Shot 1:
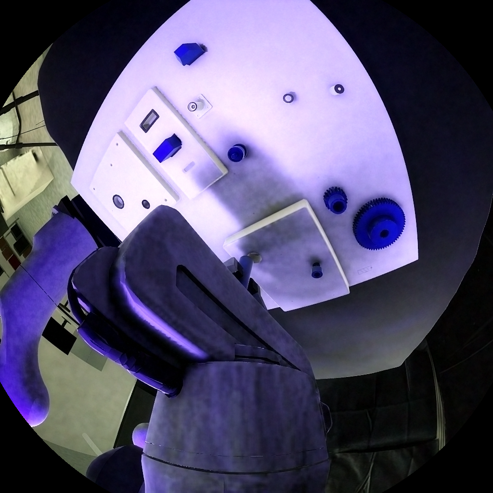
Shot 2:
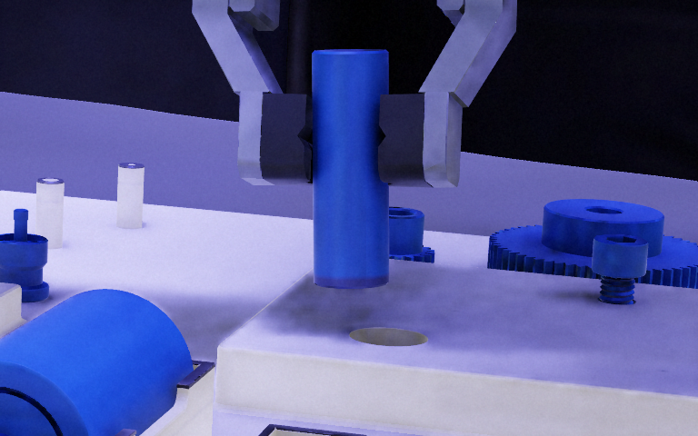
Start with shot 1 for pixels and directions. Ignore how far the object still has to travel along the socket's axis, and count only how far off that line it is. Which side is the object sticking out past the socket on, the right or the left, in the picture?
left

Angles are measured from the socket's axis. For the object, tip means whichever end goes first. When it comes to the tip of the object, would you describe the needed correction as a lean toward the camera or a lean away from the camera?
Toward

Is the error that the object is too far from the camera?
No

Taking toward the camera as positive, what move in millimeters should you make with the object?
-3.7 mm

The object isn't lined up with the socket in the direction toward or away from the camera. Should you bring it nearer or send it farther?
Farther
